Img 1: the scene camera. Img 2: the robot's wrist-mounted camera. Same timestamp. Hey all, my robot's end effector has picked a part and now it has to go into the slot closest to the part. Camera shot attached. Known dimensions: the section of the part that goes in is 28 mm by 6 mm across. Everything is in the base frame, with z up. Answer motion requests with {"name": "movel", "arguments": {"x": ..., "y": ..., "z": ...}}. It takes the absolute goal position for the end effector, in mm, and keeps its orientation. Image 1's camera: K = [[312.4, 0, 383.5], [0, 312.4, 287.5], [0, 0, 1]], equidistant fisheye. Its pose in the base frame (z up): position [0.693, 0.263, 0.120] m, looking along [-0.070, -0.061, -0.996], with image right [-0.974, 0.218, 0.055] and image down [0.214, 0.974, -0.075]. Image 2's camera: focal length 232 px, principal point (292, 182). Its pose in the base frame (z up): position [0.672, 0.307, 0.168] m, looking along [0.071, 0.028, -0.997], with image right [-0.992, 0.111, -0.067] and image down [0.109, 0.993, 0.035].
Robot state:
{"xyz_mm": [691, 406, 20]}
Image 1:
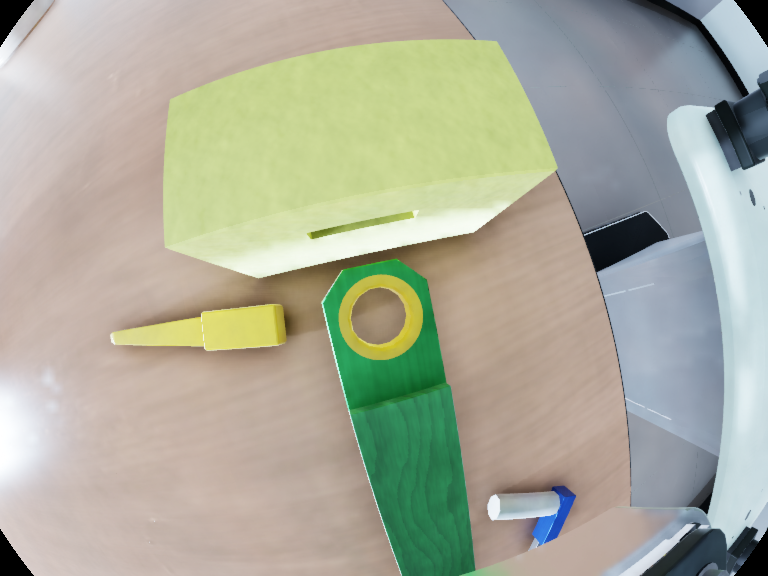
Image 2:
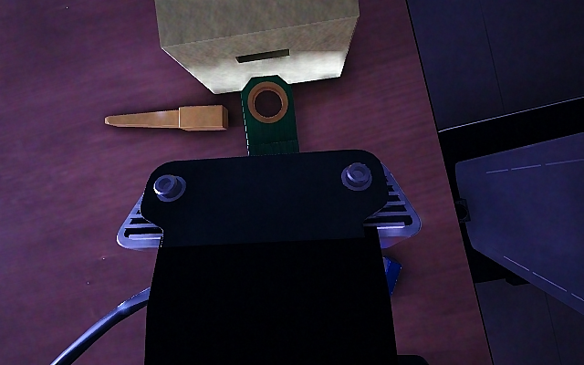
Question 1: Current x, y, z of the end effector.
[691, 406, 20]
